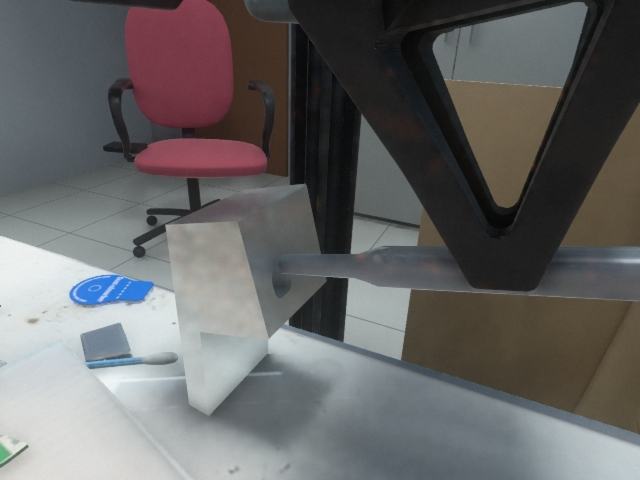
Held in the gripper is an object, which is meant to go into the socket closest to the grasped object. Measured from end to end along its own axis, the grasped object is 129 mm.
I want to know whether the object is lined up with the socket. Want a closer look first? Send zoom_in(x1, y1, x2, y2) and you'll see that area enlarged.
zoom_in(230, 190, 360, 320)
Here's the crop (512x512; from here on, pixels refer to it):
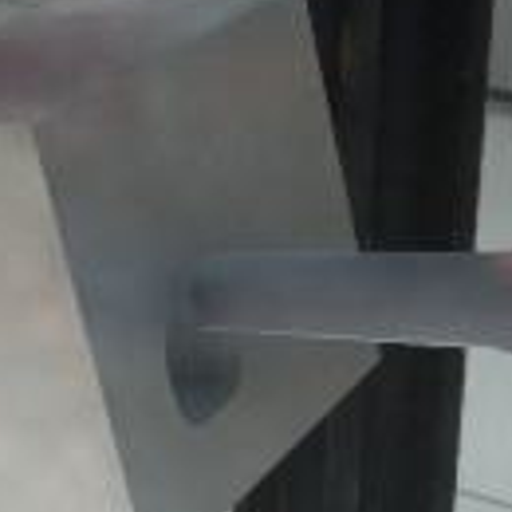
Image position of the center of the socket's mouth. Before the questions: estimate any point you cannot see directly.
x=204, y=357
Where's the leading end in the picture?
x=203, y=291
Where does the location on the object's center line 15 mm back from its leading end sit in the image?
x=367, y=296
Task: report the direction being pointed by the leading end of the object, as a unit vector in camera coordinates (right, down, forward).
[-0.88, 0.00, 0.47]
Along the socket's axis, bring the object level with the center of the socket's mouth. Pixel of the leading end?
x=192, y=291
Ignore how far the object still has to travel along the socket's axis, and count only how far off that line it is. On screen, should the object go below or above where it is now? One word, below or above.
below
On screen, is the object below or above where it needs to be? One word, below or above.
above
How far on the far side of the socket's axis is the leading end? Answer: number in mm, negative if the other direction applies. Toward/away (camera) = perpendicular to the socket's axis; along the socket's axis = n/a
-2.1
